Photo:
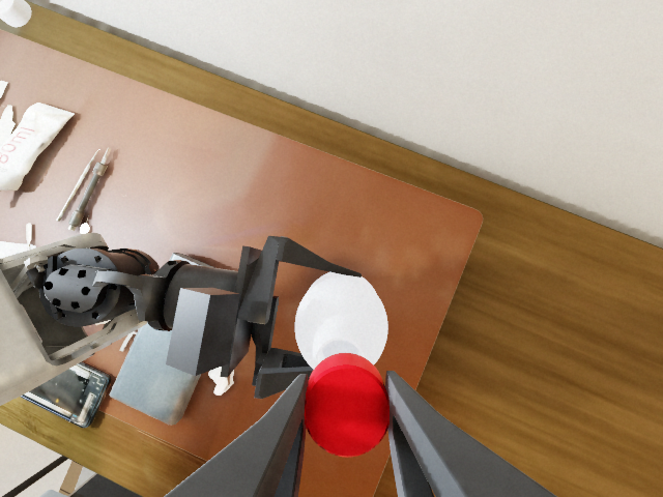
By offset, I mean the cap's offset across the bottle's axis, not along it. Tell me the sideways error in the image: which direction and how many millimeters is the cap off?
Right, 2.5 mm
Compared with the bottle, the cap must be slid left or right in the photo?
Left
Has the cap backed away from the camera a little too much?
Yes
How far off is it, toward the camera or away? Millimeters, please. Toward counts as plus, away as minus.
-3.4 mm
